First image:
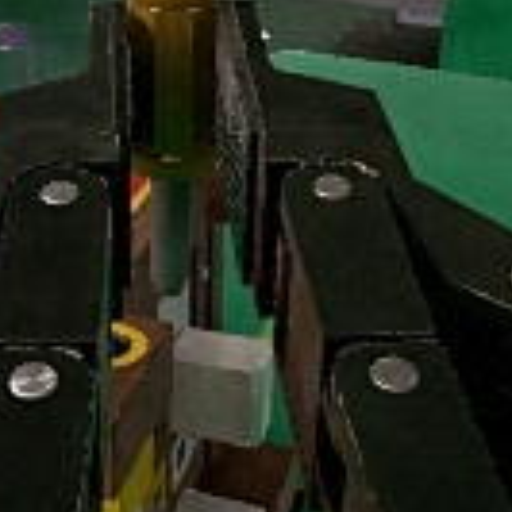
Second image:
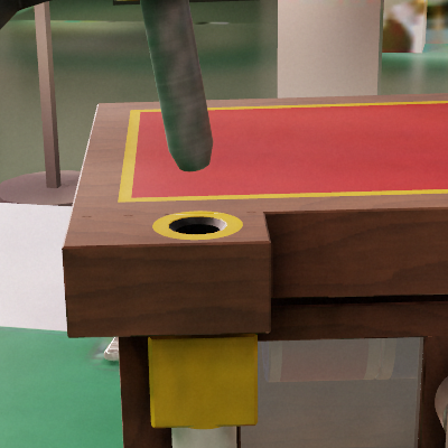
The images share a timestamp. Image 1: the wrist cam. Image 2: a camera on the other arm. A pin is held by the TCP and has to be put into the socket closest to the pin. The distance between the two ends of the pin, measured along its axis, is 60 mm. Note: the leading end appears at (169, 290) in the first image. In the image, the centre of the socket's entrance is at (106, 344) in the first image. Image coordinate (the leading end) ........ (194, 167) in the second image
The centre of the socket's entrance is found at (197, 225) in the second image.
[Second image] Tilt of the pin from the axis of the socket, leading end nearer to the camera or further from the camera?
Further

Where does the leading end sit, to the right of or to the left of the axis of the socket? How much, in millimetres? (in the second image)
0 mm

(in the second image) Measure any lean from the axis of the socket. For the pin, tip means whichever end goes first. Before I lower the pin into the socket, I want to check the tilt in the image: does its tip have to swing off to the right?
No

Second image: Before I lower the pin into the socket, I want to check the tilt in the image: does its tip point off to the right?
Yes

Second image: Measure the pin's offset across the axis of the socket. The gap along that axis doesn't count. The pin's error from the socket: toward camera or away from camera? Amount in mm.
Toward camera, 10 mm.

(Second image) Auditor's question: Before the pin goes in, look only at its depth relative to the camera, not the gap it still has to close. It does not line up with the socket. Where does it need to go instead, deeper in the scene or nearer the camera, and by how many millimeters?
Deeper in the scene, 10 mm
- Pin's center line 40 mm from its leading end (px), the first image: (171, 56)
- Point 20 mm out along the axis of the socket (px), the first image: (105, 229)
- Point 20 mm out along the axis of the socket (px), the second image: (194, 87)
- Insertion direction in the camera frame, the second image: [0.03, 0.92, 0.39]
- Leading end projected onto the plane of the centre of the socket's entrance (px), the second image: (196, 249)
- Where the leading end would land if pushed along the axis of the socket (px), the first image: (169, 356)
